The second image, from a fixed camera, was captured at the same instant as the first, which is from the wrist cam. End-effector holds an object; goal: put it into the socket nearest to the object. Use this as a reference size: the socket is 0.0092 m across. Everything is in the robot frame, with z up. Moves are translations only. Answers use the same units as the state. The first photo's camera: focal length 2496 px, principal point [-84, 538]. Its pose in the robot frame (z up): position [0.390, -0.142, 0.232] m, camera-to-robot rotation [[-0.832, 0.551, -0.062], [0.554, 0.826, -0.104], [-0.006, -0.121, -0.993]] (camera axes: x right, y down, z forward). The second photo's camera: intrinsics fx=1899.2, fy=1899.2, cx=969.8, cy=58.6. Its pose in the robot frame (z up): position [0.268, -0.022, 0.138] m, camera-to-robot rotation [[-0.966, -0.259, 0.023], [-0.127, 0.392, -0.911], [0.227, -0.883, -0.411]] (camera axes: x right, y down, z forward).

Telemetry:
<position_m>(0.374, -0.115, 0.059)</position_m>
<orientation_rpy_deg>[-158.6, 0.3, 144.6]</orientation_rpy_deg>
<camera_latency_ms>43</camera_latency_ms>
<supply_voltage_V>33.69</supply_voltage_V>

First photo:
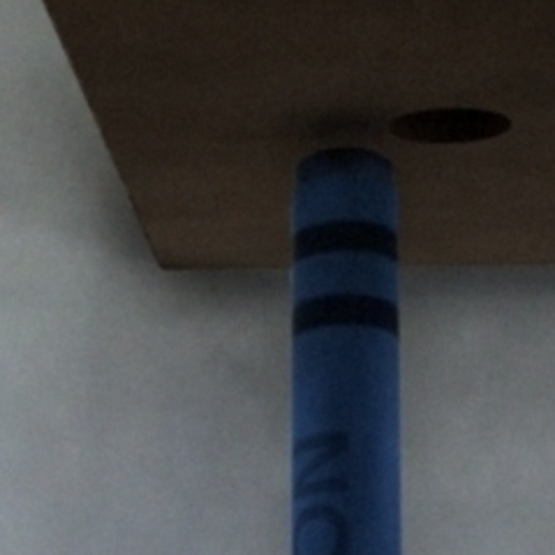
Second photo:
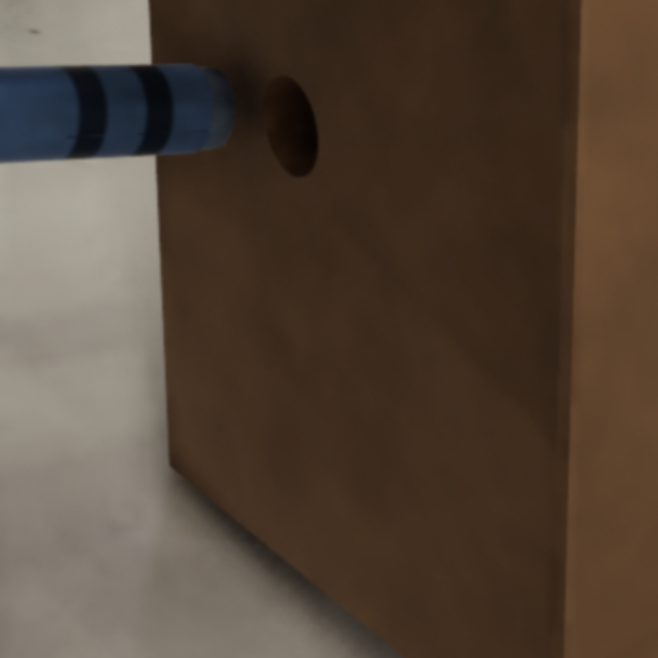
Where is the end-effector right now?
(0.374, -0.115, 0.059)
